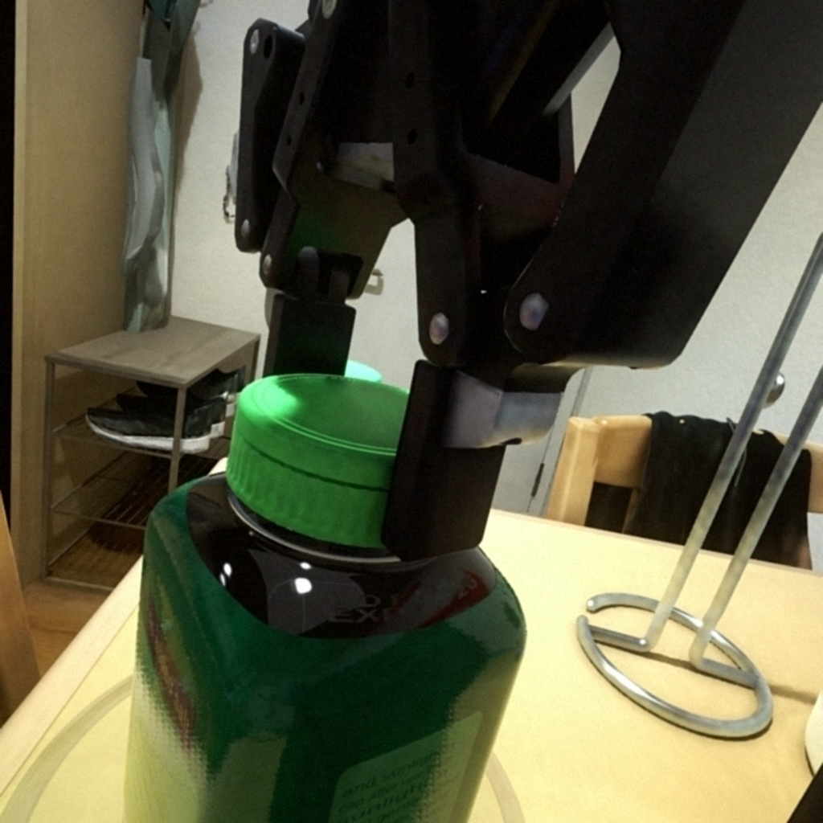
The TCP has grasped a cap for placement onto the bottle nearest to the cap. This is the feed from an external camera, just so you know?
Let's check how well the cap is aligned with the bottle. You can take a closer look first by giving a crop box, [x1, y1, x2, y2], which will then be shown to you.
[130, 280, 560, 710]
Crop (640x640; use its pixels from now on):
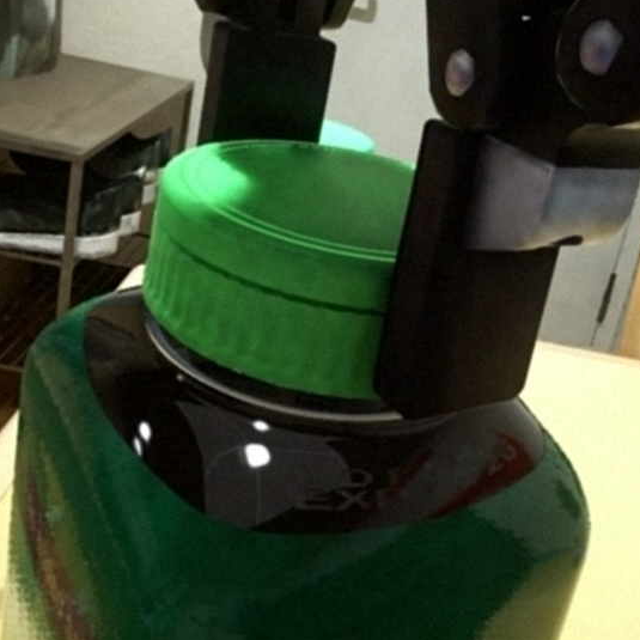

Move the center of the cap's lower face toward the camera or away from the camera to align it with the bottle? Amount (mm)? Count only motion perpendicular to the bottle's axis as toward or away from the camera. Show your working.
Lower end at (330, 299), bottle at (322, 309)
Gap along the axis ≈ 1.6 mm
Pushed straight on, it lands at (328, 308)
Its miss has a component of 1.3 px away from the camera
Scale that way ≈ 2.67 px/mm
Offset = 1.3 / 2.67 = 0.5 mm
Final answer: Toward, 0.5 mm

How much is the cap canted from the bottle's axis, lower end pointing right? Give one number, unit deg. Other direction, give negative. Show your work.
Lower end at (330, 299)
10 mm back along its center line: (341, 243)
If it were straight, that would be at (341, 243)
The difference has a component of 0.0 px right
At about 6.28 px/mm, that's 0.0 / 6.28 = 0.0 mm
Its top leans asin(0.0 / 10) = 0° that way
Final answer: 0

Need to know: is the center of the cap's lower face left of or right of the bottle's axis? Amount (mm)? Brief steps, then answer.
Lower end at (330, 299), bottle at (322, 309)
Gap along the axis ≈ 1.6 mm
Pushed straight on, it lands at (328, 308)
Its miss has a component of 5.7 px right
Scale that way ≈ 6.14 px/mm
Offset = 5.7 / 6.14 = 0.9 mm
Final answer: Right, 0.9 mm

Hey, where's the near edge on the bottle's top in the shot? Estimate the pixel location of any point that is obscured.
(303, 400)

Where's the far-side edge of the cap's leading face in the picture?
(342, 237)

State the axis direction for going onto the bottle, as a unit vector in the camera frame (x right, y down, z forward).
[-0.21, 0.93, 0.29]

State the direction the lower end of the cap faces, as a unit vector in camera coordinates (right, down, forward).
[-0.21, 0.93, 0.29]

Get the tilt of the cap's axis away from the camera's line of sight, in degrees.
65°

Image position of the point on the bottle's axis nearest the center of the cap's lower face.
(324, 300)
